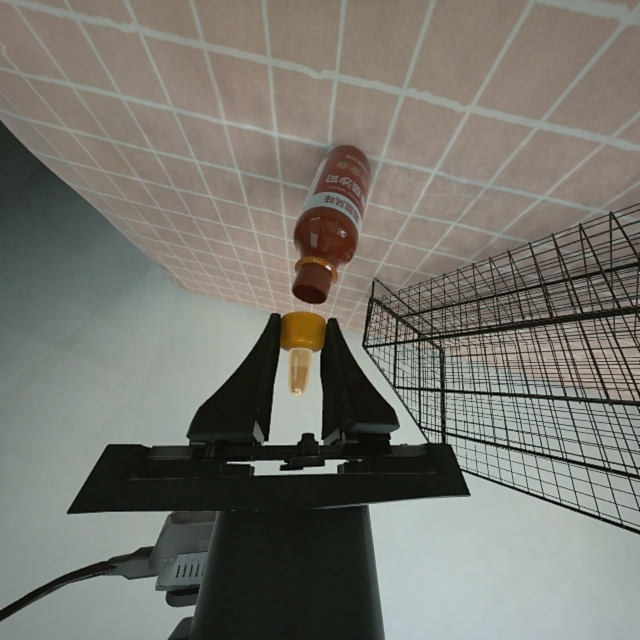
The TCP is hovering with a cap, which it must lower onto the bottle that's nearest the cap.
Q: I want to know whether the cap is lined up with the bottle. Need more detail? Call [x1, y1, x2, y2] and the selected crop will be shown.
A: [210, 250, 390, 430]
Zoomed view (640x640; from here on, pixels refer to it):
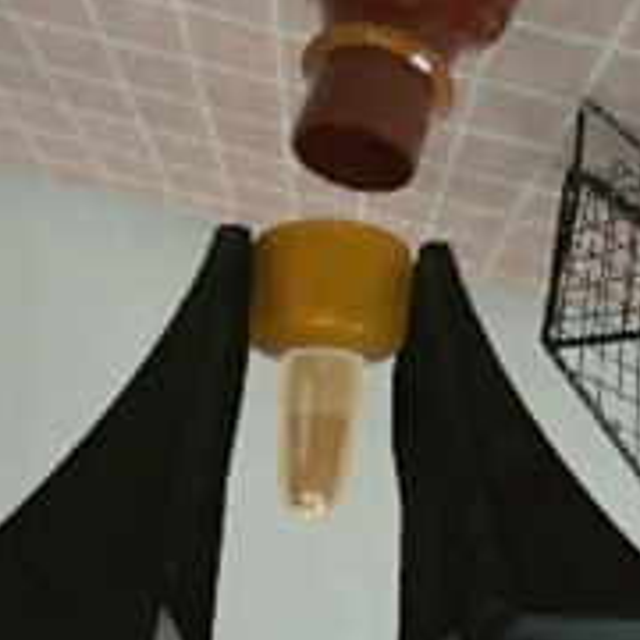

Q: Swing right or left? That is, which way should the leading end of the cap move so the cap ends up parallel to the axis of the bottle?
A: Right

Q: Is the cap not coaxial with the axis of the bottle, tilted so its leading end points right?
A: No

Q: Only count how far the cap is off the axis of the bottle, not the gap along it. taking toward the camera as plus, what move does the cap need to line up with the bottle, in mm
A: +16 mm

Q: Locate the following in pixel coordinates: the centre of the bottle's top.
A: [352, 159]

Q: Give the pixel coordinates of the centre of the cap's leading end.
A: [332, 253]

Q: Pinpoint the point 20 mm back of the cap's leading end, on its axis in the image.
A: [326, 349]

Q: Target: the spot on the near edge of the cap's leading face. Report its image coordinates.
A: [343, 218]

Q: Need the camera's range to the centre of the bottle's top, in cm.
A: 12.8 cm

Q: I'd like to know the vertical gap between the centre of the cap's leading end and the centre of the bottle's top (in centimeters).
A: 1.3 cm

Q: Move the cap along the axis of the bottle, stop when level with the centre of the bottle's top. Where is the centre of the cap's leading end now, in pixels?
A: [348, 199]

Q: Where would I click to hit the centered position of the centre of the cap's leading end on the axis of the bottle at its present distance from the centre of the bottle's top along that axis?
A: [334, 218]
